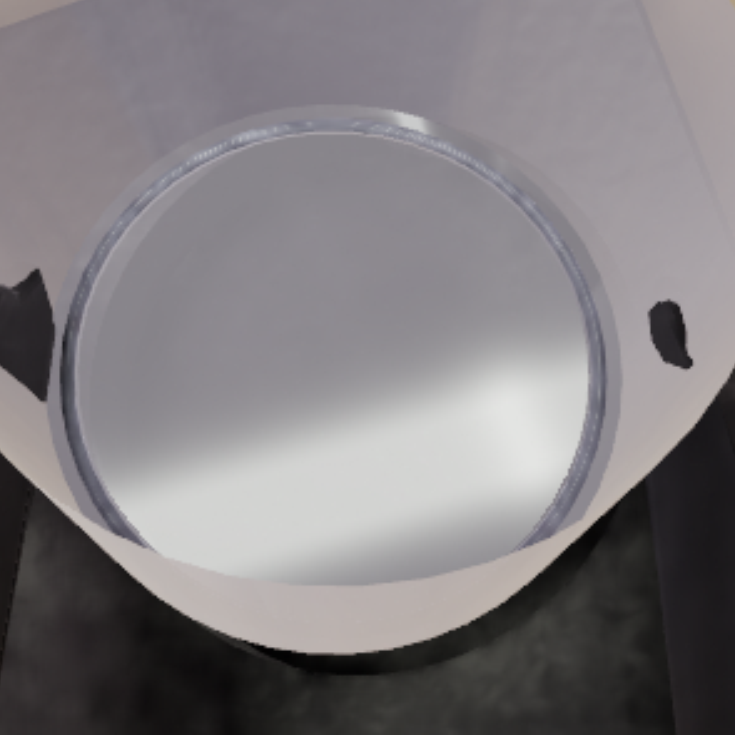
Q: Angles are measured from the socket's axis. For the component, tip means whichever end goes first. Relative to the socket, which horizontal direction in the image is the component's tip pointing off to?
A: Left
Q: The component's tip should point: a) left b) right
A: b
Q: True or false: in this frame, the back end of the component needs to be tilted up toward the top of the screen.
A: False
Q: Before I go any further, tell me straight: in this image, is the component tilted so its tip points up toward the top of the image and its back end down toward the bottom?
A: No
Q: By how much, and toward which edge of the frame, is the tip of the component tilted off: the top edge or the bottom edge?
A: 6° toward the bottom edge
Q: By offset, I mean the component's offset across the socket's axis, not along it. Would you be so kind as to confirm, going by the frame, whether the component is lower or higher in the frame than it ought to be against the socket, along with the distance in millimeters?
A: Lower, 0.7 mm
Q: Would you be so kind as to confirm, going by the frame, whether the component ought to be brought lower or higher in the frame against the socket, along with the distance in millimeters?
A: Higher, 0.7 mm
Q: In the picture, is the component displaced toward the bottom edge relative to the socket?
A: Yes
